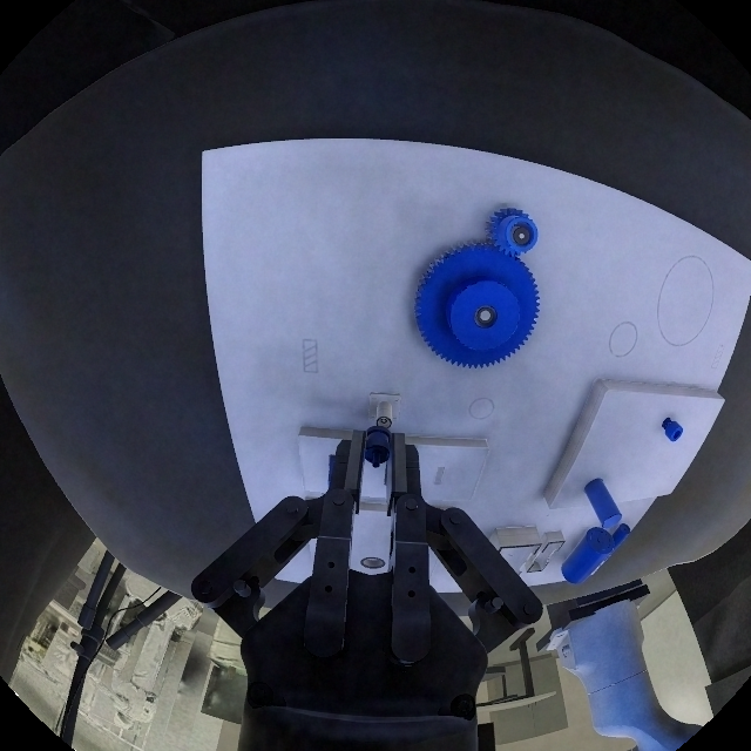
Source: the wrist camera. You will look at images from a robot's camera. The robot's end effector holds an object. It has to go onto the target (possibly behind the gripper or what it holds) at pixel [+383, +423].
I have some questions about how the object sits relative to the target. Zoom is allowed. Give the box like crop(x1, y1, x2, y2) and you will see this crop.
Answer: crop(300, 370, 420, 490)
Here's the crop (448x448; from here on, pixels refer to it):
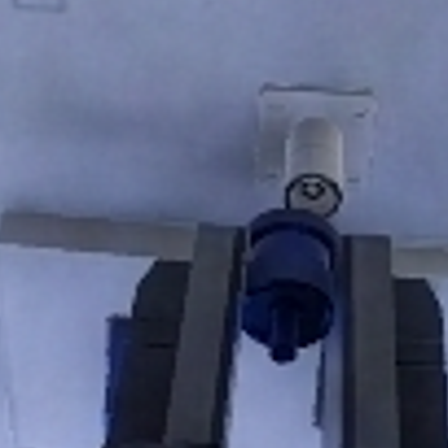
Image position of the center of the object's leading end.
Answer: [290, 243]
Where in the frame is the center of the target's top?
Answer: [312, 199]
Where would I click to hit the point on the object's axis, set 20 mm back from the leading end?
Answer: [283, 342]
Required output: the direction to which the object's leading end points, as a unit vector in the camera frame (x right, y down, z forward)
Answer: [0.05, -0.52, 0.85]
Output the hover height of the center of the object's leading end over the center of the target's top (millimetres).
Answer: 2.0 mm
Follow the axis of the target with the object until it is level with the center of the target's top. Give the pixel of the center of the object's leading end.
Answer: [291, 234]
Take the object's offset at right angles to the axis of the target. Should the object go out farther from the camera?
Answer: No
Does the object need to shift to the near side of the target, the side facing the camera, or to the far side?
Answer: near
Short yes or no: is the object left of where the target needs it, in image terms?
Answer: Yes
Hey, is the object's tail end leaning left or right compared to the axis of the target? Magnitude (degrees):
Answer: Left, 0.3°
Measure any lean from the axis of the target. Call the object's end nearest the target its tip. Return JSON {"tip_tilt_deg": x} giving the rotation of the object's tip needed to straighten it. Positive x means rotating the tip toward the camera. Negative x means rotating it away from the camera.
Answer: {"tip_tilt_deg": -3.4}
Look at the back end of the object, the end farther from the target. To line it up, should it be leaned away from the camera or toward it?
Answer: Toward it
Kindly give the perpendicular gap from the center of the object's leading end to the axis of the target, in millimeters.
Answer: 7.3 mm
